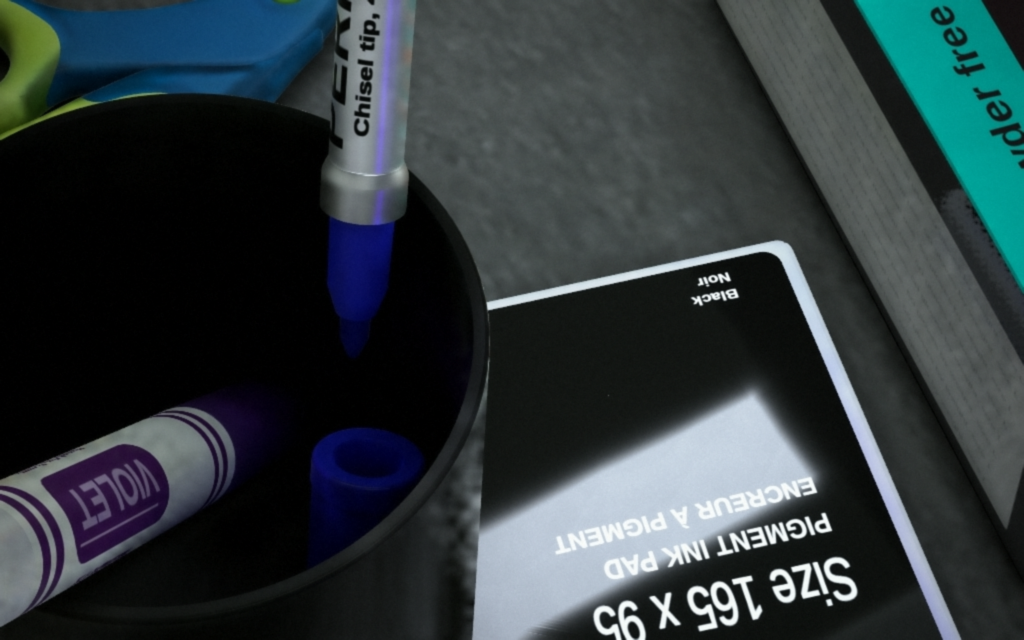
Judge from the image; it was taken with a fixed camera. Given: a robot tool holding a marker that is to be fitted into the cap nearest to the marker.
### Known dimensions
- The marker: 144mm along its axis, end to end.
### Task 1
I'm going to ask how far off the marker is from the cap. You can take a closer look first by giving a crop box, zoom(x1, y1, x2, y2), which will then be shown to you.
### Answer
zoom(50, 90, 530, 570)
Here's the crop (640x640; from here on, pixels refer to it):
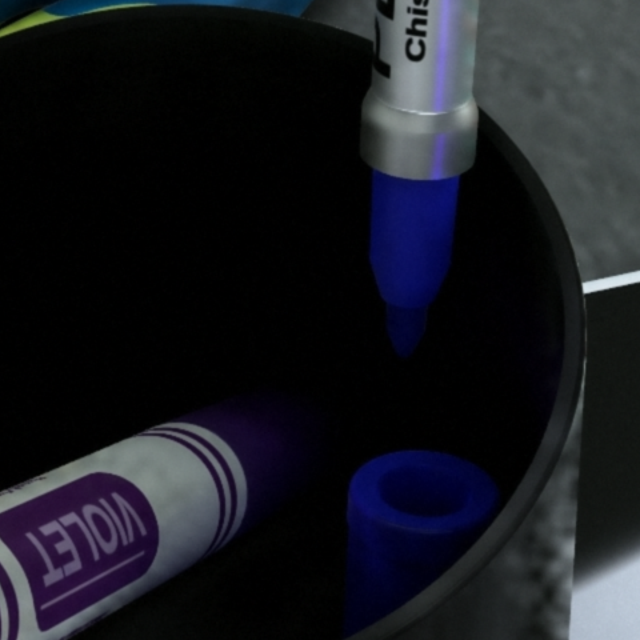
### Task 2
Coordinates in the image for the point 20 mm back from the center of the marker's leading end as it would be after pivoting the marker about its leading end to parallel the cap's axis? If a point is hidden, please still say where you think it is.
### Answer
(417, 182)
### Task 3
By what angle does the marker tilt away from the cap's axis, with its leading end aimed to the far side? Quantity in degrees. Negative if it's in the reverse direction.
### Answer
-1
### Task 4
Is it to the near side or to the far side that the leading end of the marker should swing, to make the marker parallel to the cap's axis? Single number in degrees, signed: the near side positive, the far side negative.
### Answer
-1
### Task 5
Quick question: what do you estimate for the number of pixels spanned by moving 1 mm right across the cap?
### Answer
9.5
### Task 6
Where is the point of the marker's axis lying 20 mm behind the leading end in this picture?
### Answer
(415, 180)
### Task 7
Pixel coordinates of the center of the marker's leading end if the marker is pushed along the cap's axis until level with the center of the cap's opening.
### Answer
(393, 481)
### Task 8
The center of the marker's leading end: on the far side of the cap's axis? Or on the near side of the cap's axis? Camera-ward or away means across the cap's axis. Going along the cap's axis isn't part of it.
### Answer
far side
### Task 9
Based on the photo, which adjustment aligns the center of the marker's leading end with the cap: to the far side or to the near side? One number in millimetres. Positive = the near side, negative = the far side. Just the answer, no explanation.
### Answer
1.0
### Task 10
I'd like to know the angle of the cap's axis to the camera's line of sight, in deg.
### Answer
57°
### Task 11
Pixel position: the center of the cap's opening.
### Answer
(425, 489)
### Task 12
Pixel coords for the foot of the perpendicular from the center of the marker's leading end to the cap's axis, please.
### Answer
(436, 362)
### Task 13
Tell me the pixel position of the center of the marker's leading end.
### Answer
(403, 354)
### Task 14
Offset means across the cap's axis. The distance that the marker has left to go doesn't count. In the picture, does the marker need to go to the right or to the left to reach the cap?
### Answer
It needs to go to the right.
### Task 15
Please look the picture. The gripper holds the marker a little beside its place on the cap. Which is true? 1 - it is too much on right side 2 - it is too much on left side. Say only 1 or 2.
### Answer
2
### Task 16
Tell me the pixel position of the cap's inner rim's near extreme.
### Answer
(423, 514)
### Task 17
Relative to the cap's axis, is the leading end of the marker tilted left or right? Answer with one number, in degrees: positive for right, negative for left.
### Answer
1
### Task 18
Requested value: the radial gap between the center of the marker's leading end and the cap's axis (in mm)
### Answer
3.6 mm
